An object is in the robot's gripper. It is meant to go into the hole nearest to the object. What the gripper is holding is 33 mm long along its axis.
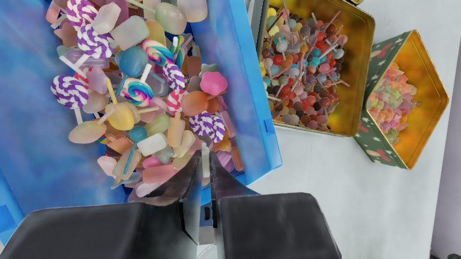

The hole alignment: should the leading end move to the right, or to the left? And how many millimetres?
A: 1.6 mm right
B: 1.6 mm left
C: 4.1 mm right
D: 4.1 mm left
B
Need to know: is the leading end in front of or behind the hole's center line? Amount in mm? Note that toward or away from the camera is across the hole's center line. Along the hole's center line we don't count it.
1.0 mm behind
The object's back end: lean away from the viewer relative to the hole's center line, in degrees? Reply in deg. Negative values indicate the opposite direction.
8
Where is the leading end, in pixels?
[206, 174]
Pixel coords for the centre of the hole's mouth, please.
[207, 213]
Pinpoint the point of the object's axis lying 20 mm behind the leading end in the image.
[205, 156]
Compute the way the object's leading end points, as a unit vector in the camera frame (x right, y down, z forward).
[-0.02, 0.92, 0.39]
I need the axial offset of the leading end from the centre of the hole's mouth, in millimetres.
58.0
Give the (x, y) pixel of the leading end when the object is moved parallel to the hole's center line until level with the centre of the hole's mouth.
[208, 212]
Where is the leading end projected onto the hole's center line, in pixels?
[204, 175]
